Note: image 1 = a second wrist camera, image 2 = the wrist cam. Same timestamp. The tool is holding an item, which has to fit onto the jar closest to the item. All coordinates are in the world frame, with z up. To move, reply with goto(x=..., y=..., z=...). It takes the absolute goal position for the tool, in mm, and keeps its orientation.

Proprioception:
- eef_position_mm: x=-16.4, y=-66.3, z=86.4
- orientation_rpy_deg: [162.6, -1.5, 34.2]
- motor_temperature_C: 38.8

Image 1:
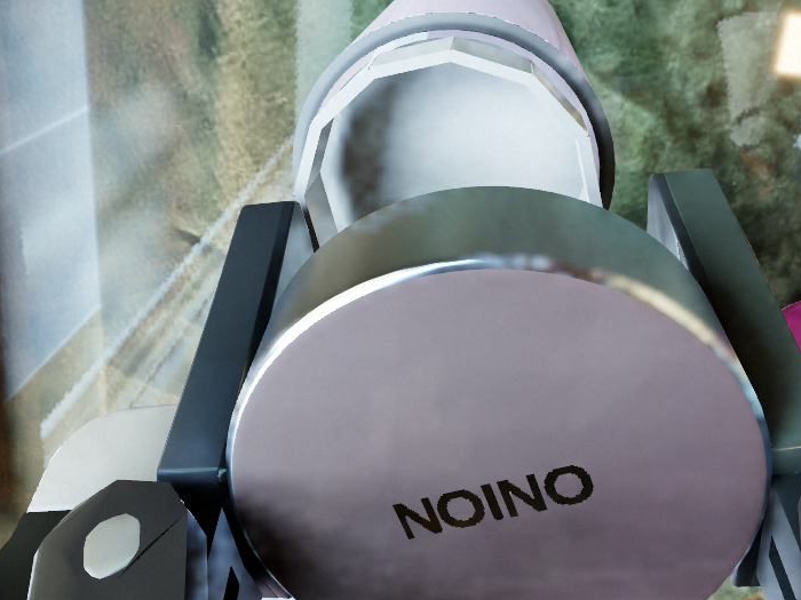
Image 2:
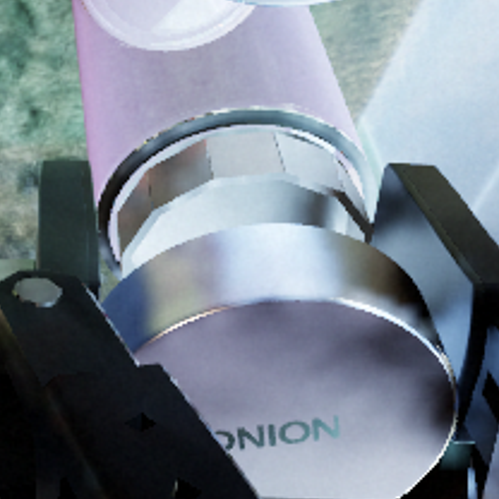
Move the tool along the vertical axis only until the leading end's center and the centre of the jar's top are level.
goto(x=-16.4, y=-66.3, z=61.2)
